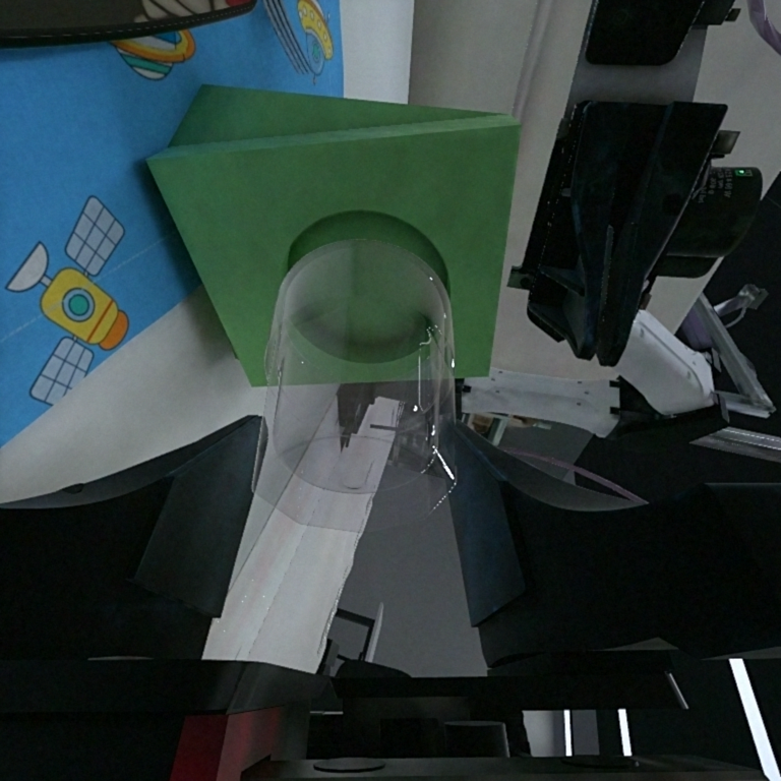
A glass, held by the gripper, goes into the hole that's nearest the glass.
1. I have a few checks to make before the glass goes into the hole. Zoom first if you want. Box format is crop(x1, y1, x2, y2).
crop(90, 100, 510, 520)
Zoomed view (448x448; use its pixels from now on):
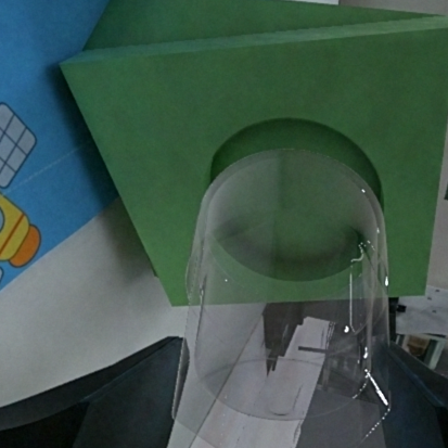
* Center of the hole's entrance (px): [293, 212]
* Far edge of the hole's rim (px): [284, 280]
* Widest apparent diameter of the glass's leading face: 186 px
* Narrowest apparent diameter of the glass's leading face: 155 px
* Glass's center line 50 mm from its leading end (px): [287, 316]
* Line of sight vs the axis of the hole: 31°
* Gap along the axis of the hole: 13.3 mm
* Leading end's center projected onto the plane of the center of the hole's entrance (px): [294, 222]
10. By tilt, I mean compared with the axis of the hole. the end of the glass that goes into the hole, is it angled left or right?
left
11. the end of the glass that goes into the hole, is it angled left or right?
left
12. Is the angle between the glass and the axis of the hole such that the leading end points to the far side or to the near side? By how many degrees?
Near side, 1°
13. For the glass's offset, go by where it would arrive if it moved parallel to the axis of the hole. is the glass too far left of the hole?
no
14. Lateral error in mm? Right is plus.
1.2 mm
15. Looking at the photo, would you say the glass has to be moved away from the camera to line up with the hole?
No
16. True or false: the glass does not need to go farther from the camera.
True
